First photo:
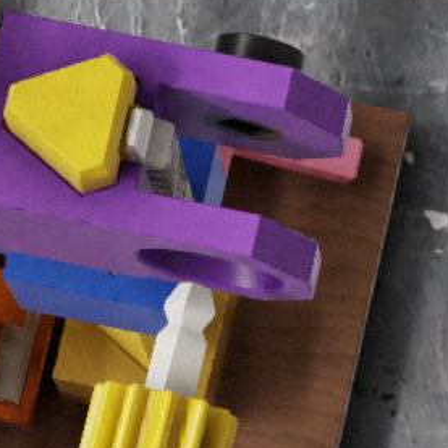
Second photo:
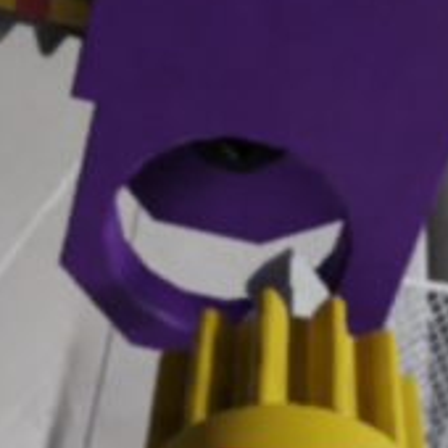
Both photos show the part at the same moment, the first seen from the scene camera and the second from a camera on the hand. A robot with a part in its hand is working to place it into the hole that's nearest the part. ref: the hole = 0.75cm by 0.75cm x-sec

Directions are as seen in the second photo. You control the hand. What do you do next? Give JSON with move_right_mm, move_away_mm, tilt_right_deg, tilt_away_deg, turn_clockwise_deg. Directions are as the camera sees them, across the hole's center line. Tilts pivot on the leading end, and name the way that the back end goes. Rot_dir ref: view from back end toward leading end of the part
{"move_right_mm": -7.3, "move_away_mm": 0.0, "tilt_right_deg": 0, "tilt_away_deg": 1, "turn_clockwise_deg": -6}
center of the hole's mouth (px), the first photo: (243, 127)
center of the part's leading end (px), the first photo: (195, 285)
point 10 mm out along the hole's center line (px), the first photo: (231, 178)
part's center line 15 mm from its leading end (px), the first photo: (176, 363)
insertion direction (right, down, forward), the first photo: [0.21, -0.96, 0.16]
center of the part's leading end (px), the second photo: (287, 267)
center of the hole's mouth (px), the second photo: (238, 125)
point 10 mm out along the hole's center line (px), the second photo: (234, 162)
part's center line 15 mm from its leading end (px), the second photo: (285, 348)
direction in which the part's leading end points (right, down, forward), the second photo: [0.03, -0.48, 0.87]
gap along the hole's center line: 32.5 mm
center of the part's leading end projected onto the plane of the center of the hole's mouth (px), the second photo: (290, 128)
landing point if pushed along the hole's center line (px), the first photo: (233, 116)
